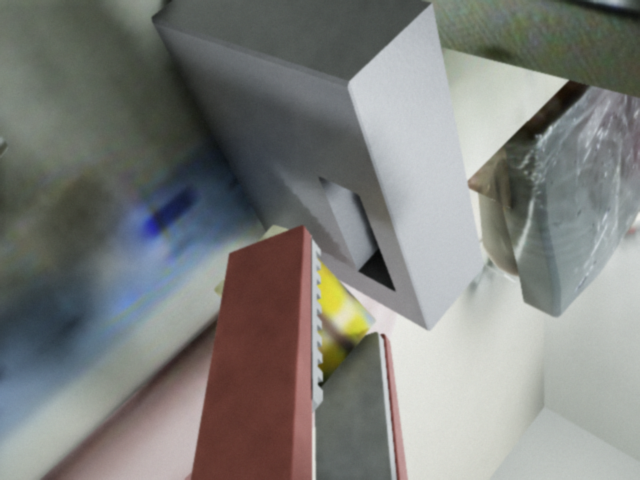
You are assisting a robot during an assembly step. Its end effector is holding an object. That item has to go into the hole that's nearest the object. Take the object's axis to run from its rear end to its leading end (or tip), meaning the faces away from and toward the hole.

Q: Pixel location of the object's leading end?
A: (327, 273)
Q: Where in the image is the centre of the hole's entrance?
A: (359, 237)
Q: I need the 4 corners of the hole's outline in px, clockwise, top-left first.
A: (317, 175), (360, 195), (396, 292), (357, 271)
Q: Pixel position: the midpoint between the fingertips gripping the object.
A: (315, 303)
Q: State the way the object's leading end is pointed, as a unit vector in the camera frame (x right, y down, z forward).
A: [0.64, -0.73, 0.22]
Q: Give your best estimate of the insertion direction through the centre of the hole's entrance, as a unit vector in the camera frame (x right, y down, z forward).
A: [0.65, -0.68, 0.33]
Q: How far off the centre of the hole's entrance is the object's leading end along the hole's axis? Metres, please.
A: 0.0128 m
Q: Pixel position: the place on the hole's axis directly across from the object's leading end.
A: (326, 272)
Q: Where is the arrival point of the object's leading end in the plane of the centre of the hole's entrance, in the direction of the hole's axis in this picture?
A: (359, 238)
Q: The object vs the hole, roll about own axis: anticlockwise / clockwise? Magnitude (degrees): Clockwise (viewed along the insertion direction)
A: anticlockwise, 24°
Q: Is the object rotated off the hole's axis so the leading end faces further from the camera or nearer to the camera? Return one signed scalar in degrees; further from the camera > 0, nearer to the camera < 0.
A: -7
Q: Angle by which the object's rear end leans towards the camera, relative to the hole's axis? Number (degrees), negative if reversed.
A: -7
